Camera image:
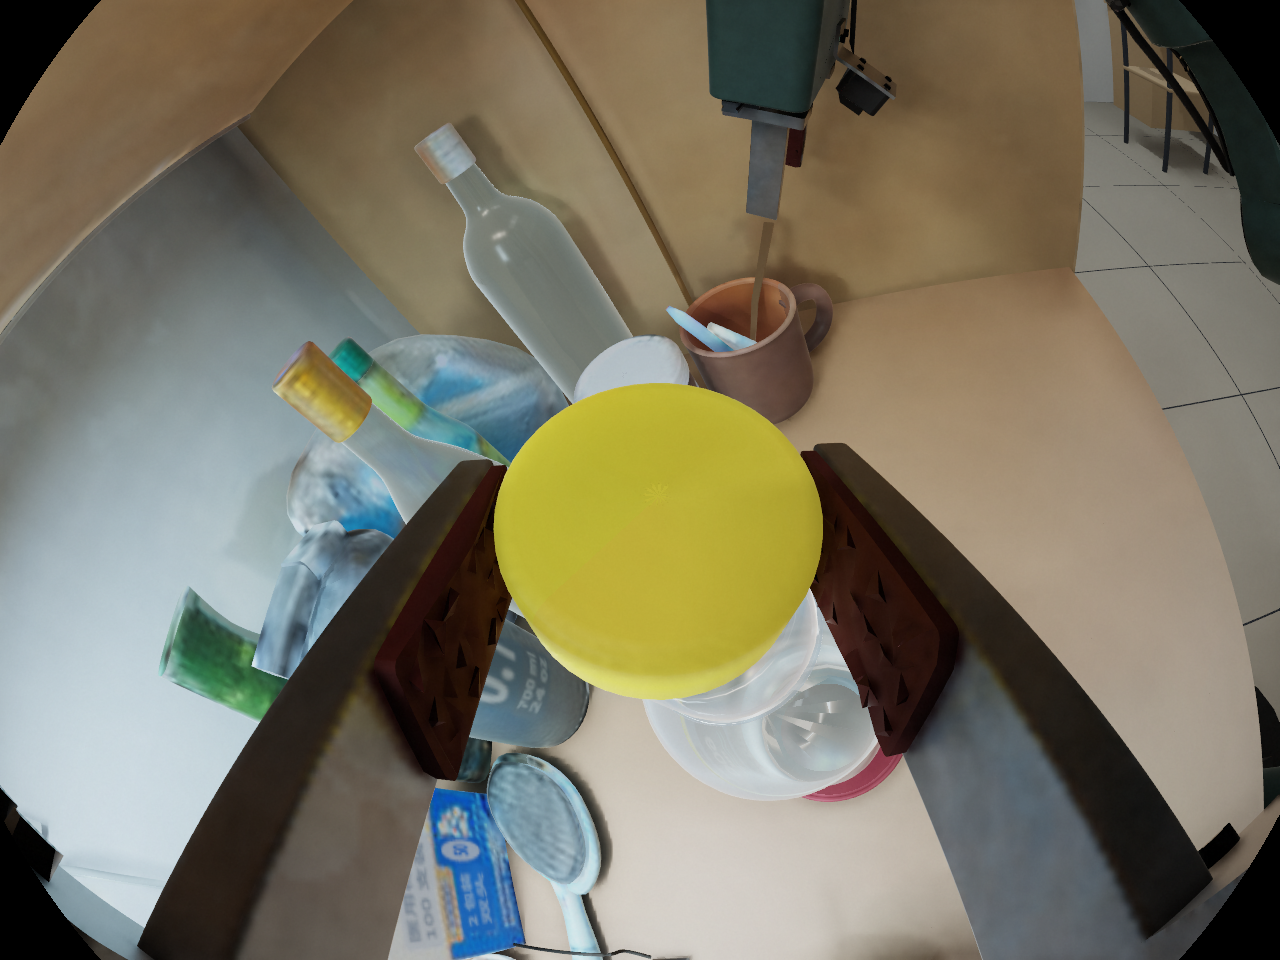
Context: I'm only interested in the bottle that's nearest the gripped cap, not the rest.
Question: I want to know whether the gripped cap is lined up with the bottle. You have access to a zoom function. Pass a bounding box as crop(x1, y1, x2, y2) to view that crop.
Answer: crop(490, 290, 980, 780)
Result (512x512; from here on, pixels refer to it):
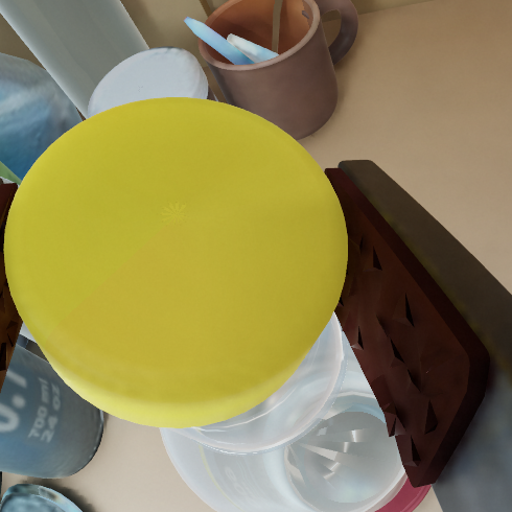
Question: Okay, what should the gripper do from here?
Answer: Swing the gripped cap's back end 23.5° left, pivoting on its leading end. Move the gripped cap 1 mm down in the image. Then push it straight on.
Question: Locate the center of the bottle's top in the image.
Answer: (219, 328)
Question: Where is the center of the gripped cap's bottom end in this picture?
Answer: (175, 282)
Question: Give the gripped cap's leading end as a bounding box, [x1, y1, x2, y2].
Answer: [30, 165, 319, 429]
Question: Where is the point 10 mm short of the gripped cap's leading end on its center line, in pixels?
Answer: (175, 247)
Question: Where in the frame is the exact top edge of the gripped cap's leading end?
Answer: (172, 165)
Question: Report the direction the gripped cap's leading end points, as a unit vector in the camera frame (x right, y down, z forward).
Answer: [0.03, 0.56, 0.83]
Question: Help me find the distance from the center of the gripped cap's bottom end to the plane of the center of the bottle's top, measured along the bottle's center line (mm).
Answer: 17
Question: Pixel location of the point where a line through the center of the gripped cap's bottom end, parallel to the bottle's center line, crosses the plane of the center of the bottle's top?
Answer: (217, 324)
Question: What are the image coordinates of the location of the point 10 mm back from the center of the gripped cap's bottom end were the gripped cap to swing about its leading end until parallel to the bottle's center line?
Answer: (143, 249)
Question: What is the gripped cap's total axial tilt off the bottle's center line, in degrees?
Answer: 23.6
